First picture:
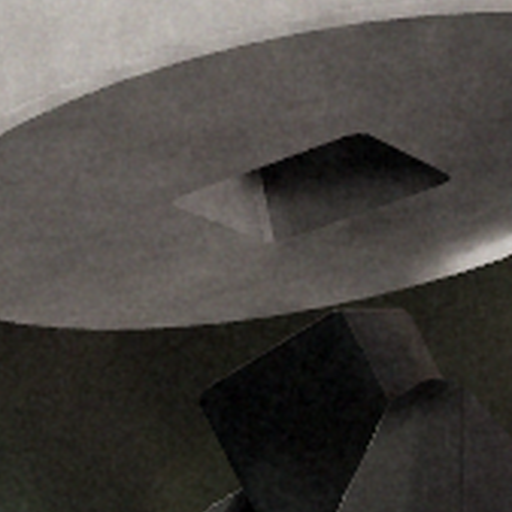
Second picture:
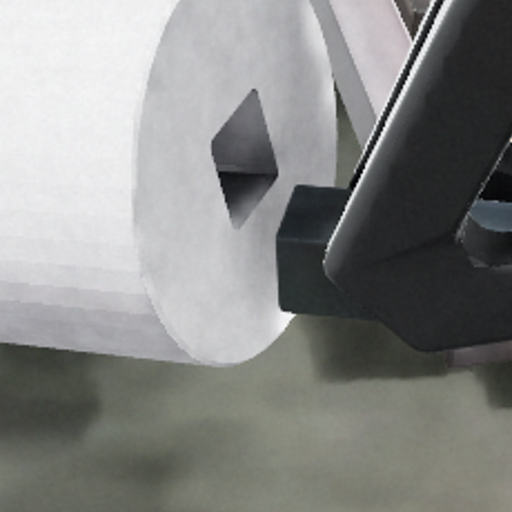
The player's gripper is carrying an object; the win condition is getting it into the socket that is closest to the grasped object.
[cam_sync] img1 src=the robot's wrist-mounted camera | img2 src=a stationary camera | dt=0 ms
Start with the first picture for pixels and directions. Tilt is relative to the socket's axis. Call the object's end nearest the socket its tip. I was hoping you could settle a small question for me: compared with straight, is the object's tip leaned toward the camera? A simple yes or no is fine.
Yes

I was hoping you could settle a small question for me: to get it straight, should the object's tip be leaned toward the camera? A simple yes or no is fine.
No

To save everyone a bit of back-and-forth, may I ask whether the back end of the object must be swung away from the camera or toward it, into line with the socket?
Toward

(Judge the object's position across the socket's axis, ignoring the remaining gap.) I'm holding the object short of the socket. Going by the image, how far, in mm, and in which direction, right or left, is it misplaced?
2.3 mm, left

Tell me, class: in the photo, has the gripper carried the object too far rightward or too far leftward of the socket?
It has carried it too far leftward.

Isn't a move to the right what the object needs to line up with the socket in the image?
Yes

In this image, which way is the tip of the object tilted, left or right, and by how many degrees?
Left, 16 degrees

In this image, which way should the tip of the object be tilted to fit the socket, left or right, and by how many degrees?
Right, 16 degrees

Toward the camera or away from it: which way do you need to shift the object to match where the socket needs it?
Toward

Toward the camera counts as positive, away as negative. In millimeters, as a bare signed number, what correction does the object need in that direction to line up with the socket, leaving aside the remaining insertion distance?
8.4

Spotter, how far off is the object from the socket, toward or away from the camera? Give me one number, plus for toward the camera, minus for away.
-8.4 mm
